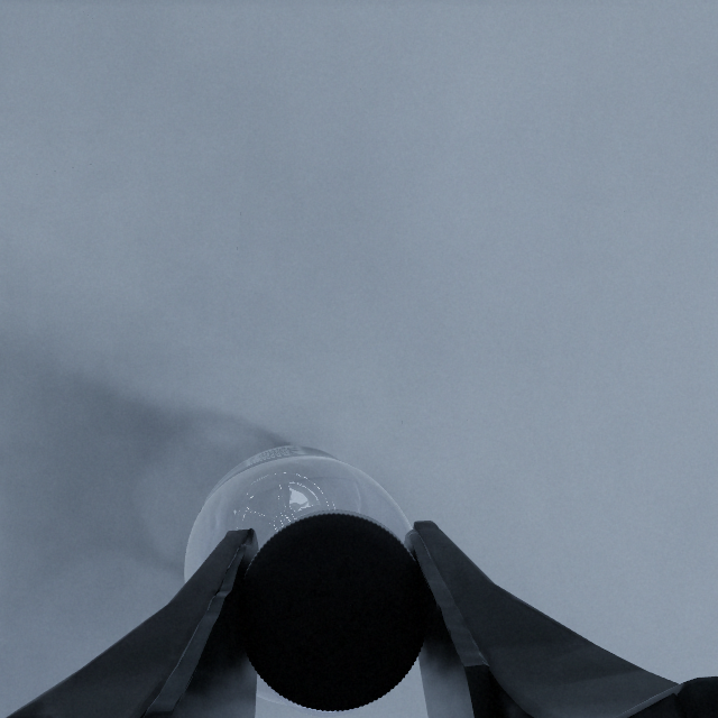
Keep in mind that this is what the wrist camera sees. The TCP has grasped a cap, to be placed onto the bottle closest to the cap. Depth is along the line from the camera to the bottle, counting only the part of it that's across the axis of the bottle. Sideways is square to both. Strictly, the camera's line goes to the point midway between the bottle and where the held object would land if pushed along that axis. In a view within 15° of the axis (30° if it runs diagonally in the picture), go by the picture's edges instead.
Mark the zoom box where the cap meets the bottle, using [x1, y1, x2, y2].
[110, 278, 550, 718]
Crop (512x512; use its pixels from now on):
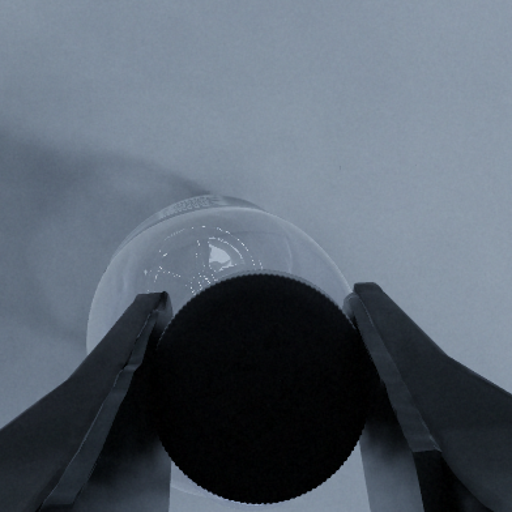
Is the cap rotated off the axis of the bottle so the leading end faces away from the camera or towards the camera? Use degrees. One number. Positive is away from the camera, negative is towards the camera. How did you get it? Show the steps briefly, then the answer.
If it were straight, the cap would be seen about 15° from end-on
It's seen about 7° from end-on
Its back end leans 15 - 7 = 8° towards the camera, so its leading end points away from the camera
Final answer: 8
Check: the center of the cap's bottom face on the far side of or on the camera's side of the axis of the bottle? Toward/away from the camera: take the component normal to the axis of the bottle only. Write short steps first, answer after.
Leading end at [261, 373], bottle at [258, 425]
Gap along the axis ≈ 6.8 mm
Pushed straight on, it lands at [256, 363]
Its miss has a component of 56.7 px towards the camera
Scale that way ≈ 6.53 px/mm
Offset = 56.7 / 6.53 = 8.7 mm
Final answer: camera's side
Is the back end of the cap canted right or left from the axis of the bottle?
left
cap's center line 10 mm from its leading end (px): [260, 383]
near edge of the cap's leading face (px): [220, 278]
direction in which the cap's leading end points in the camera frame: [-0.02, 0.17, 0.99]
